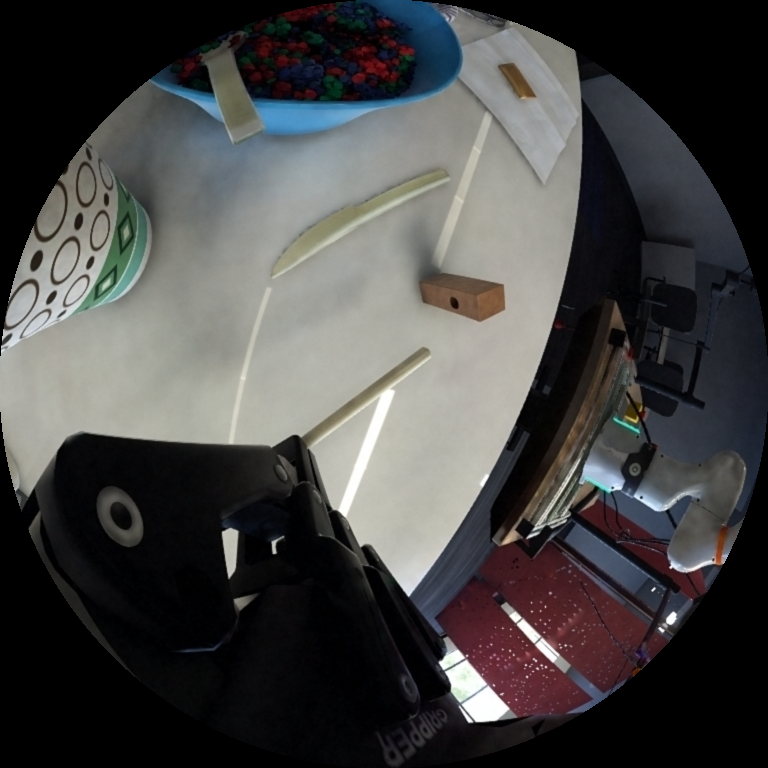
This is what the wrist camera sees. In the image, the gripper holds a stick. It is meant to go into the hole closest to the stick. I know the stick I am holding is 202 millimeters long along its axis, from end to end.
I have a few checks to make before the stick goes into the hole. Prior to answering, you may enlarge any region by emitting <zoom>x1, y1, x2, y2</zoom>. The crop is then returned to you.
<zoom>380, 290, 530, 440</zoom>
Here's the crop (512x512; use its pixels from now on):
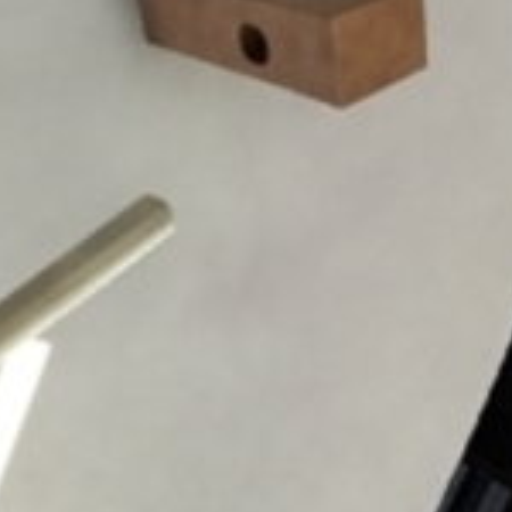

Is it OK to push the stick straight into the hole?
No. Swing the stick's rear end 8° up in the image and 4° farther from the camera, pivoting on its leading end. Shift the stick 17.9 mm up in the image and 3.2 mm farther from the camera. Then guide it straight in.

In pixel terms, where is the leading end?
[161, 210]

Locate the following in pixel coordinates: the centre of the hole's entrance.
[253, 44]

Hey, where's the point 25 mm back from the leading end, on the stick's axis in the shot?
[40, 302]

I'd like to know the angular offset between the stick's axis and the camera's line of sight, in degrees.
60°

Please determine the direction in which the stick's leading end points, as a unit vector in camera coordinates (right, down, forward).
[0.75, -0.57, 0.32]

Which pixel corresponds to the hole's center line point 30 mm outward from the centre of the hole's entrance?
[114, 105]

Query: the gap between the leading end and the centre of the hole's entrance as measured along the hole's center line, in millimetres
32.3 mm

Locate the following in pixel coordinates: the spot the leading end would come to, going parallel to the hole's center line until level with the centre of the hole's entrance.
[309, 134]

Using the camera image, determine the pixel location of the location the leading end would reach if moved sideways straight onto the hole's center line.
[102, 111]
